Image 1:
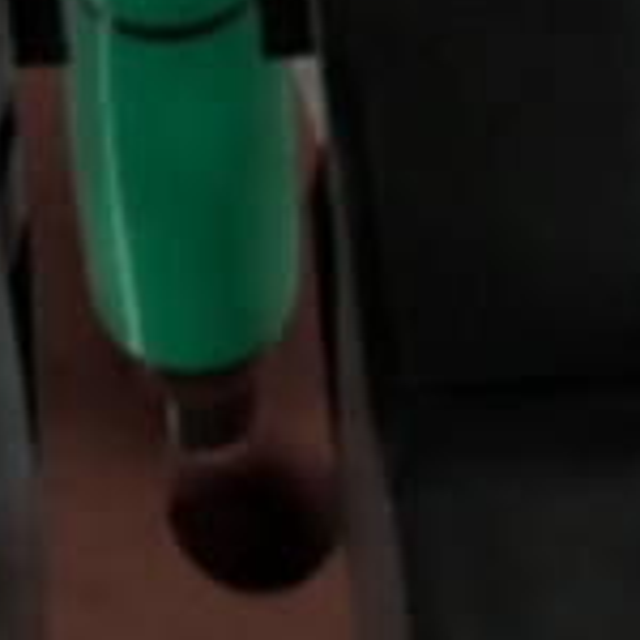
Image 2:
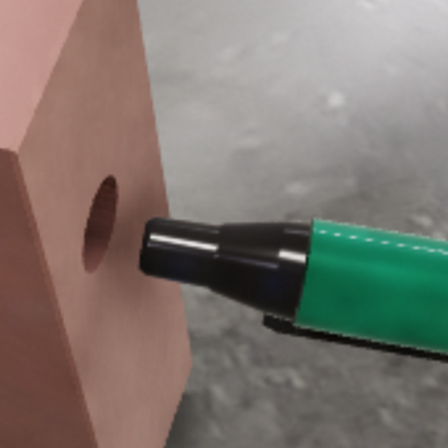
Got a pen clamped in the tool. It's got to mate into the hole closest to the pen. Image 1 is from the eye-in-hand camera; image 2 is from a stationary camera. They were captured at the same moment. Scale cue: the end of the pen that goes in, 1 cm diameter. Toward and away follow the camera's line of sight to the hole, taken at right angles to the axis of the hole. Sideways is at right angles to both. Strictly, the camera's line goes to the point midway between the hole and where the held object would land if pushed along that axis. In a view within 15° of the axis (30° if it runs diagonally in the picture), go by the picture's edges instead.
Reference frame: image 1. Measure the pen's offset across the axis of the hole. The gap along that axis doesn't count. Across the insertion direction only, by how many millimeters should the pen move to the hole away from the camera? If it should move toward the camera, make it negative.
-2.6 mm
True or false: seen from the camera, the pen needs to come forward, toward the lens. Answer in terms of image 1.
True
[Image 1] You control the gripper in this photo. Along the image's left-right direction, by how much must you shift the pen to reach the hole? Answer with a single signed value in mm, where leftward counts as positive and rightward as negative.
-5.3 mm
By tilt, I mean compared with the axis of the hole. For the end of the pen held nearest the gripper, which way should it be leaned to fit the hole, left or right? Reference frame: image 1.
right
